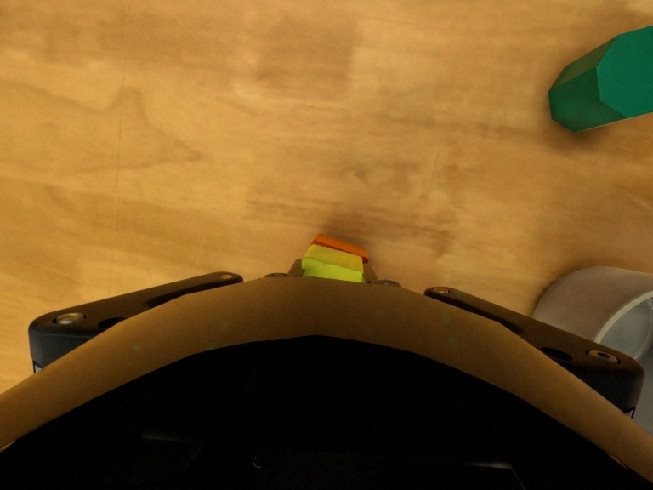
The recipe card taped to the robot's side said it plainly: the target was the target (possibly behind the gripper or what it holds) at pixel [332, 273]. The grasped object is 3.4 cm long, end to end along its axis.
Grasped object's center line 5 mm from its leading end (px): [334, 277]
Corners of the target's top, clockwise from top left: [312, 239], [369, 258], [352, 306], [296, 286]
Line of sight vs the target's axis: 14°
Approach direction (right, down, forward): [0.08, -0.16, 0.98]
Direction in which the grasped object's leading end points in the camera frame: [0.07, -0.17, 0.98]
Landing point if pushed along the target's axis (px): [335, 274]

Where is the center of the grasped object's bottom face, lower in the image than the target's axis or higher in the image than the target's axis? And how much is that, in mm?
Lower, 0.8 mm

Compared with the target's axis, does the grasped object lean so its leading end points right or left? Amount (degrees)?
Left, 1°
